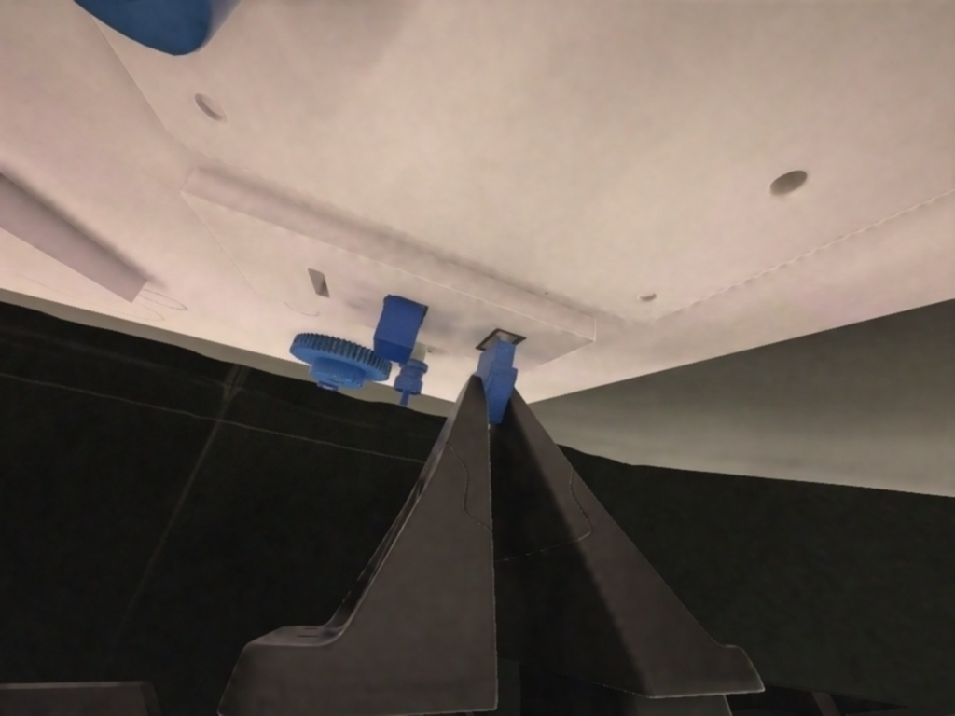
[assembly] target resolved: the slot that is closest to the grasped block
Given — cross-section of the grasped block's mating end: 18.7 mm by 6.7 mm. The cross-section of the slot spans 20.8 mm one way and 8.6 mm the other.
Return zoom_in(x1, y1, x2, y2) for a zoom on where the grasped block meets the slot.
zoom_in(440, 290, 570, 420)
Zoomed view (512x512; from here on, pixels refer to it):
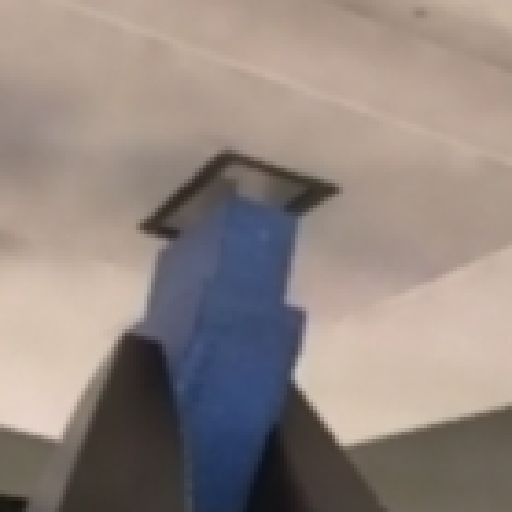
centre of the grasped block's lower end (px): (223, 235)
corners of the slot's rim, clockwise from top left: (153, 229), (233, 161), (318, 189), (226, 252)
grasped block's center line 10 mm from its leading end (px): (204, 335)
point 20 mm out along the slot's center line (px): (195, 406)
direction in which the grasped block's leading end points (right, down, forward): [0.19, -0.92, 0.33]
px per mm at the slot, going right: 10.2
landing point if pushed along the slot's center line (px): (230, 193)
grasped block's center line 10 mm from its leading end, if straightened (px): (205, 335)

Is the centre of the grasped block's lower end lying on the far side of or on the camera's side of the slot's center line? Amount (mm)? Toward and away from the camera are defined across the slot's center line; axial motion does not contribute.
4.2 mm to the camera's side

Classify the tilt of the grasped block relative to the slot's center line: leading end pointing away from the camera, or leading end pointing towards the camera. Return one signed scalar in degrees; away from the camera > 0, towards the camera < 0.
-0.4

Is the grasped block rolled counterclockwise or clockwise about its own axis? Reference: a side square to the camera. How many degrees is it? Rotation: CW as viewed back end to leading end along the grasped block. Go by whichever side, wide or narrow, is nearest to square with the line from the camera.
19.9 deg clockwise
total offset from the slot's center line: 4.2 mm
